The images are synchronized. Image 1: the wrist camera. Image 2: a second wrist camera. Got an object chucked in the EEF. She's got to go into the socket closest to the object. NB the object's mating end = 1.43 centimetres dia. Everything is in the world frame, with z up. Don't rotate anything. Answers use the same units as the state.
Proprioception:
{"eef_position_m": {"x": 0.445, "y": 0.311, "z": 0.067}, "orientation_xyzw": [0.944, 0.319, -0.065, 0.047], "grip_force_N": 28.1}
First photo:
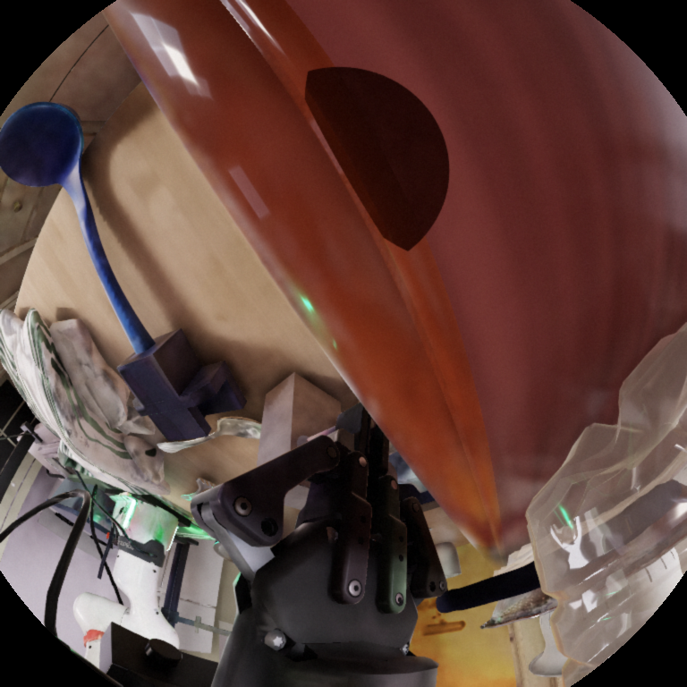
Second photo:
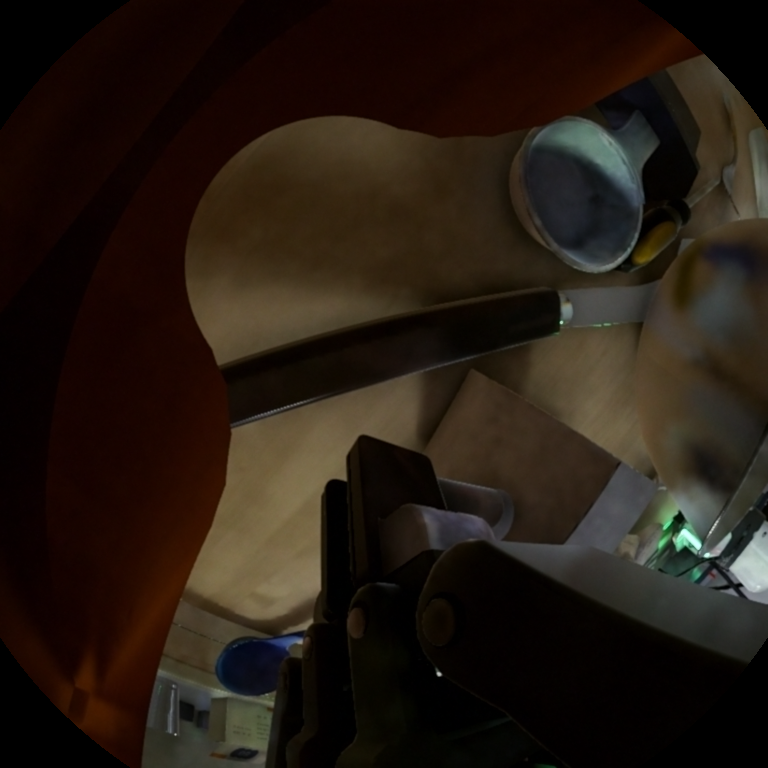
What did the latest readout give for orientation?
[0.944, 0.319, -0.065, 0.047]
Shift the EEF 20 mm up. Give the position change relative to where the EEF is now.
{"x": 0.000, "y": 0.000, "z": 0.020}
